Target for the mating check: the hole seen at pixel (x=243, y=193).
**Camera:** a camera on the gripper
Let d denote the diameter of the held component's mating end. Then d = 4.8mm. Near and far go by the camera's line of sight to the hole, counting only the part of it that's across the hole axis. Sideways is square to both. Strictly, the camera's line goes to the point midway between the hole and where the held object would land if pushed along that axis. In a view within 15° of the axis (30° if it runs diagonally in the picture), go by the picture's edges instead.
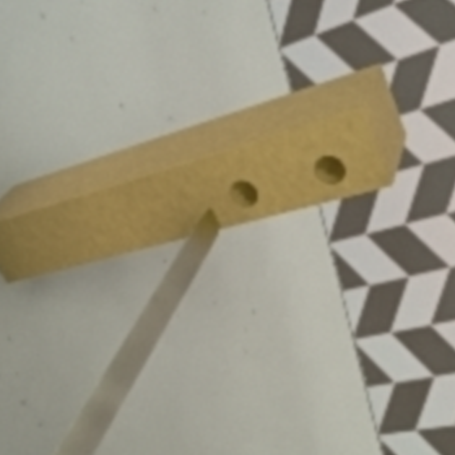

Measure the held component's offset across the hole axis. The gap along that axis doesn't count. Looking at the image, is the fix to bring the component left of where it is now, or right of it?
The fix is to bring it right.
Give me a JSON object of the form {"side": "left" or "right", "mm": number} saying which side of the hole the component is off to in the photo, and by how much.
{"side": "left", "mm": 2.6}
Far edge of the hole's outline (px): [237, 204]
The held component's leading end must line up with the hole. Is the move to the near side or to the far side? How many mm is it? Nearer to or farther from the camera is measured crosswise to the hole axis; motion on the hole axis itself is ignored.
6.1 mm to the near side
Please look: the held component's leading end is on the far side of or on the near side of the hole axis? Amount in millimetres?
6.1 mm to the far side
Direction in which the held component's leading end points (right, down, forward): [0.31, -0.59, 0.75]
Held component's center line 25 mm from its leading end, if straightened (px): [170, 292]
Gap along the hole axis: 2.8 mm
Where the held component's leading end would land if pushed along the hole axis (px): [219, 209]
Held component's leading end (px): [214, 216]
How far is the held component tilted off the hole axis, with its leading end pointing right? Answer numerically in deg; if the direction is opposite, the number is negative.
0
